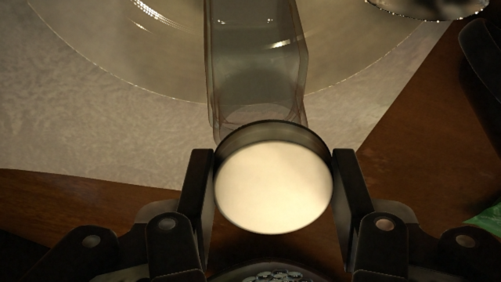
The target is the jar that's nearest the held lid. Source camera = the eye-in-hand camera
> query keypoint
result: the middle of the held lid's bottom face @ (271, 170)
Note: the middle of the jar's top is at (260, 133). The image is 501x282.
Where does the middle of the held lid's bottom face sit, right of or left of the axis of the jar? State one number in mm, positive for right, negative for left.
2.3
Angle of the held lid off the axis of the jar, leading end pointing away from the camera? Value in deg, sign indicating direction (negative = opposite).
15
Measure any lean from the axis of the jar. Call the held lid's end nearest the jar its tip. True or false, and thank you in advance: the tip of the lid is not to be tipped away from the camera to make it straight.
True
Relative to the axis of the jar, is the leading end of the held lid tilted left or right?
Right
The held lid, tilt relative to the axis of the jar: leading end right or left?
Right
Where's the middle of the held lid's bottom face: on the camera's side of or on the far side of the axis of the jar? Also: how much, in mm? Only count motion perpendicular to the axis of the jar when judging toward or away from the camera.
Camera's side, 2.1 mm
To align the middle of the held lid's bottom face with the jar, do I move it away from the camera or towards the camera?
Away
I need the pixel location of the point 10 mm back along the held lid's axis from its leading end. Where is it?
(272, 188)
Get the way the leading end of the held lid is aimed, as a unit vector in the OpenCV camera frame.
[0.00, -0.55, 0.84]
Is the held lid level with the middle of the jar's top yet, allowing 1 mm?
No
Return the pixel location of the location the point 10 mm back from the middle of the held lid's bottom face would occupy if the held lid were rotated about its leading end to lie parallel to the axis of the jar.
(274, 193)
